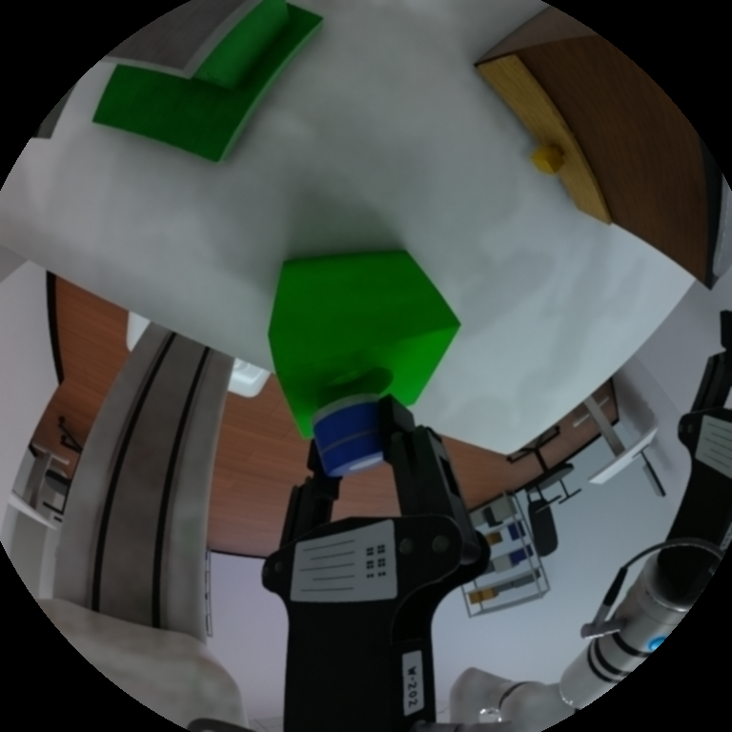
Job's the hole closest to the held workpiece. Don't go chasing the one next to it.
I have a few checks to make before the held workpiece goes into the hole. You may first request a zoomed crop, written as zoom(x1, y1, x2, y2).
zoom(250, 290, 450, 490)
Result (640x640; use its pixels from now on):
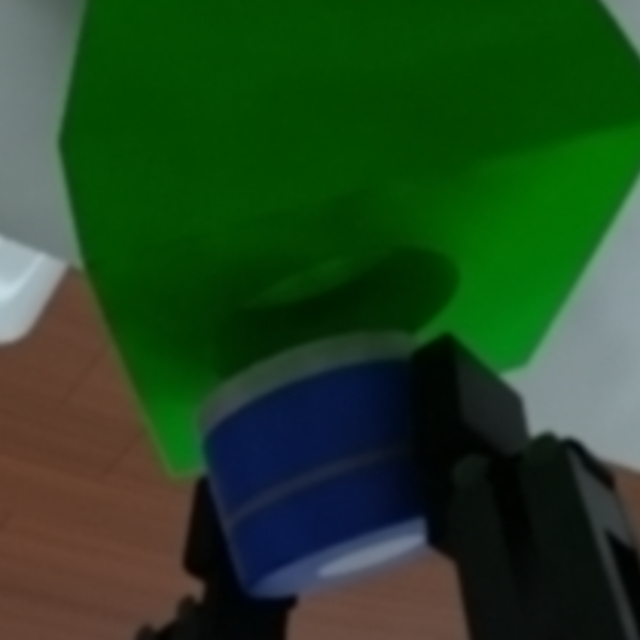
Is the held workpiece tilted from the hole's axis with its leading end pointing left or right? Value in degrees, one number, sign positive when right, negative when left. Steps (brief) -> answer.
Leading end at (312, 390)
20 mm back along its center line: (355, 512)
If it were straight, that would be at (357, 511)
The difference has a component of 2.0 px left
At about 6.87 px/mm, that's 2.0 / 6.87 = 0.3 mm
Its tail end leans asin(0.3 / 20) = 1° that way, so its leading end points right
Final answer: 1
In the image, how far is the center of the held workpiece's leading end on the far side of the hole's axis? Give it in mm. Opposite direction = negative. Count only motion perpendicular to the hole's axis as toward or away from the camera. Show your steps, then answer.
Leading end at (312, 390), hole at (335, 323)
Gap along the axis ≈ 11.0 mm
Pushed straight in, it lands at (290, 329)
Its miss has a component of 10.4 px towards the camera
Scale that way ≈ 2.47 px/mm
Offset = 10.4 / 2.47 = 4.2 mm
Final answer: -4.2
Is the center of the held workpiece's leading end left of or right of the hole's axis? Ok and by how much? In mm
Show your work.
Leading end at (312, 390), hole at (335, 323)
Gap along the axis ≈ 11.0 mm
Pushed straight in, it lands at (290, 329)
Its miss has a component of 44.0 px left
Scale that way ≈ 6.25 px/mm
Offset = 44.0 / 6.25 = 7.0 mm
Final answer: left, 7.0 mm
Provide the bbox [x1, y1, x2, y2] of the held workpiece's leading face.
[194, 329, 427, 441]
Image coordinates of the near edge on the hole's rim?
(318, 265)
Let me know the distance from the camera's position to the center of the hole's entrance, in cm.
14.5 cm
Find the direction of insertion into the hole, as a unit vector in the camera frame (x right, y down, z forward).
[-0.34, -0.82, 0.45]
